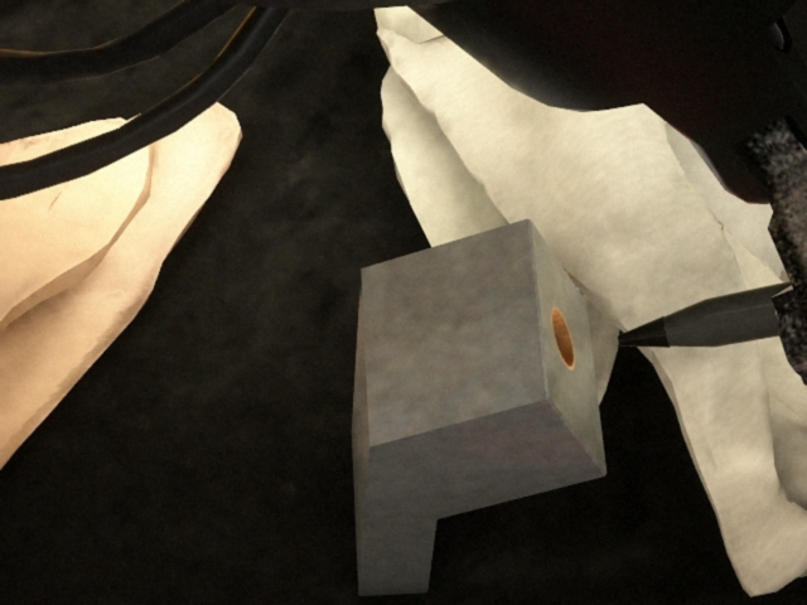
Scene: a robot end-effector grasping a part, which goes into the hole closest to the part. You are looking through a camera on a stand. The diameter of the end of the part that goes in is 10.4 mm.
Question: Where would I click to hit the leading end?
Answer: [618, 340]
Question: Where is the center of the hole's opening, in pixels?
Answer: [563, 338]
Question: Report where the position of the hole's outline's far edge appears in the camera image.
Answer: [569, 336]
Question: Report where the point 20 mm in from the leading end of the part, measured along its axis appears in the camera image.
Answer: [715, 322]
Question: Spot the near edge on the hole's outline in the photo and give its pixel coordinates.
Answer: [555, 340]
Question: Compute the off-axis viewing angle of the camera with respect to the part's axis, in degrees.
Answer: 84
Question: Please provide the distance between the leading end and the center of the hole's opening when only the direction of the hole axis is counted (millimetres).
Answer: 9.7
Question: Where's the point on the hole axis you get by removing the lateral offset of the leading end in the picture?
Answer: [608, 325]
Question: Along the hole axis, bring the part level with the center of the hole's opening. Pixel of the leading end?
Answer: [574, 353]
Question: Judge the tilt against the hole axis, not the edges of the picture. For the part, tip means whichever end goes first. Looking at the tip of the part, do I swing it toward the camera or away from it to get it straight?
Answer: Away
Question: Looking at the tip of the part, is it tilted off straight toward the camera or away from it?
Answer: Toward
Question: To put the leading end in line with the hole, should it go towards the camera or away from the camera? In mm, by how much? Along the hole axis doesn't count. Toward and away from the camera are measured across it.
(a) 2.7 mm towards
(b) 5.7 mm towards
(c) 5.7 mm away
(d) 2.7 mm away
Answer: b
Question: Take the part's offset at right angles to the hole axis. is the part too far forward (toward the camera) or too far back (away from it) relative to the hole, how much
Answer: too far back, 5.7 mm
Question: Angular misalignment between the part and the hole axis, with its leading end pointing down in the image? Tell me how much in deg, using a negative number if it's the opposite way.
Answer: -5
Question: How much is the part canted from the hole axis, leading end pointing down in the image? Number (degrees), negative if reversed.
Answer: -5
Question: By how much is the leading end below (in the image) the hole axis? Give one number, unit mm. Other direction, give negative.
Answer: 3.6
